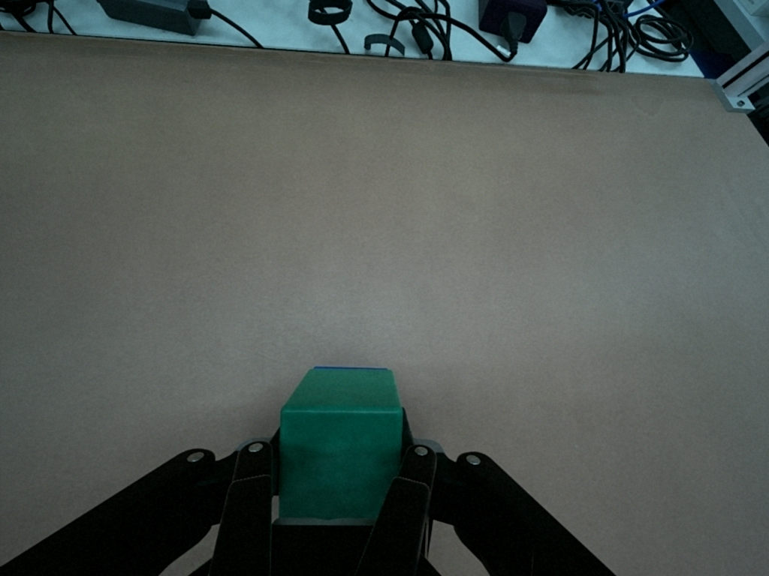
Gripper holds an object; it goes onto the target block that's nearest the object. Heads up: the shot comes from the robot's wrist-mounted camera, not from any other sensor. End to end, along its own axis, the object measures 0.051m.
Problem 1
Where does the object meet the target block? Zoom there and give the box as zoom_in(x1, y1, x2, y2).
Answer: zoom_in(210, 330, 400, 520)
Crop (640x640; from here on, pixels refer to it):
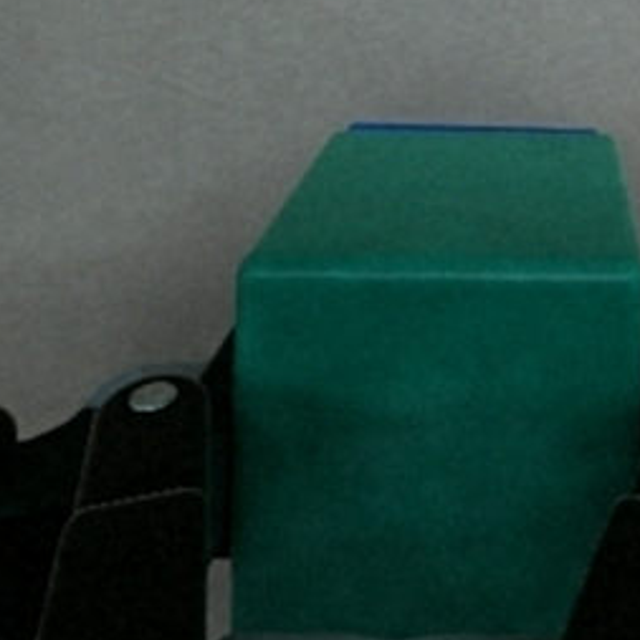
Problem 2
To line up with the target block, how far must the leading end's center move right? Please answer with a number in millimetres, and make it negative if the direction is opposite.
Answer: 0.2
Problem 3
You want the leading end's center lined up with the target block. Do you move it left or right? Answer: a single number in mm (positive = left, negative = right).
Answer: -0.2
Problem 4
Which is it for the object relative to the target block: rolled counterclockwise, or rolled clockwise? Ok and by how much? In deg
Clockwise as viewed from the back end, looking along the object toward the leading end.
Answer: counterclockwise, 2°
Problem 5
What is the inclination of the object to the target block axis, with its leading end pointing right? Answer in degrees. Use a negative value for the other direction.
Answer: 6
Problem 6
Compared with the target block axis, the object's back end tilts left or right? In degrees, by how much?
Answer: left, 6°
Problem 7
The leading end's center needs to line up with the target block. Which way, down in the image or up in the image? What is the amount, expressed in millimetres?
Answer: up, 0.1 mm
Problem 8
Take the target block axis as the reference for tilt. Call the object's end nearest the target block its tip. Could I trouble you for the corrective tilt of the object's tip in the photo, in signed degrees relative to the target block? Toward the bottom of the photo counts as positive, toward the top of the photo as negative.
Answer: +19°
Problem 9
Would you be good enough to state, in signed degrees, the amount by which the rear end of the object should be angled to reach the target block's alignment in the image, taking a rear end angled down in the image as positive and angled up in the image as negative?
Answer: -19°
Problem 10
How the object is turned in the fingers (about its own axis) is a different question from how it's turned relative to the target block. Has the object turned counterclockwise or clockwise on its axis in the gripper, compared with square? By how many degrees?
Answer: counterclockwise, 1°
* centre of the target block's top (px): (469, 261)
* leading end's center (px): (471, 270)
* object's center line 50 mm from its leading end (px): (438, 467)
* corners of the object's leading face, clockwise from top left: (331, 127), (615, 131), (607, 409), (325, 409)
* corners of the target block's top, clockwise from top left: (345, 123), (602, 130), (598, 405), (317, 410)
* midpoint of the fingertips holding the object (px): (466, 310)
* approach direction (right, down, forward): [-0.16, 0.30, 0.94]
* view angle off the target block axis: 6°
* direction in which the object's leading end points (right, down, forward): [-0.05, -0.03, 1.00]
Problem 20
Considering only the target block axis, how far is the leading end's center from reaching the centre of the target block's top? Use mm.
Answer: Hard to tell from nearly end-on: about 0 to 20 mm. A look from the side would help.
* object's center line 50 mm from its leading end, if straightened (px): (489, 318)
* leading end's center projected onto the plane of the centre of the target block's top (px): (468, 262)
